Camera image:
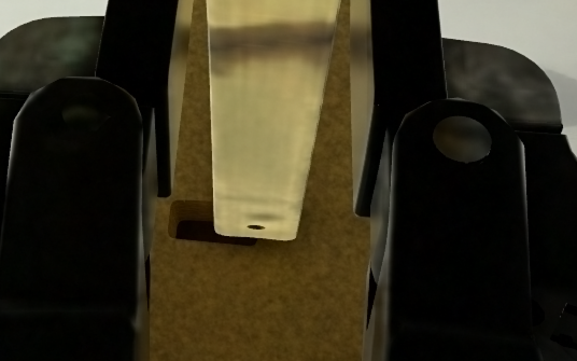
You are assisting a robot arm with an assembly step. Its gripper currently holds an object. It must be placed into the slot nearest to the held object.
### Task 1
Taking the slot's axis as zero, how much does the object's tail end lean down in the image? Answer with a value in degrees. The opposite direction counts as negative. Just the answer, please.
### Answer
-4
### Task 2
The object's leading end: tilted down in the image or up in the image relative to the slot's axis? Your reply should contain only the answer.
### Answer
Down
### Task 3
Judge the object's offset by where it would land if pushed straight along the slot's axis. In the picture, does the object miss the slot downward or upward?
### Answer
It misses downward in the picture.
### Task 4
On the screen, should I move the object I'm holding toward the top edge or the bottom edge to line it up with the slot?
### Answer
top
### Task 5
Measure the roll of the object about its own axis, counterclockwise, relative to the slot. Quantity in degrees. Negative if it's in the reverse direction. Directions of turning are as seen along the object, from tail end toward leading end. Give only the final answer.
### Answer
1
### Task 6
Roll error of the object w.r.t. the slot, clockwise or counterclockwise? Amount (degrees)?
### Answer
Counterclockwise, 1 degree
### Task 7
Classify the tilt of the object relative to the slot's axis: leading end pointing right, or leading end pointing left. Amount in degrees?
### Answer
0 degrees
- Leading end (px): [256, 224]
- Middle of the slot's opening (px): [214, 221]
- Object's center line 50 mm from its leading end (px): [260, 175]
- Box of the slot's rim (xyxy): [168, 199, 259, 245]
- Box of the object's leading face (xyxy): [220, 208, 291, 241]
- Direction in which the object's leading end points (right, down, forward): [-0.01, 0.40, 0.92]
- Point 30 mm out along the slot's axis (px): [211, 203]
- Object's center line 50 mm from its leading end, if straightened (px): [258, 191]
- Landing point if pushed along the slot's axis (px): [255, 225]
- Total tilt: 4 degrees
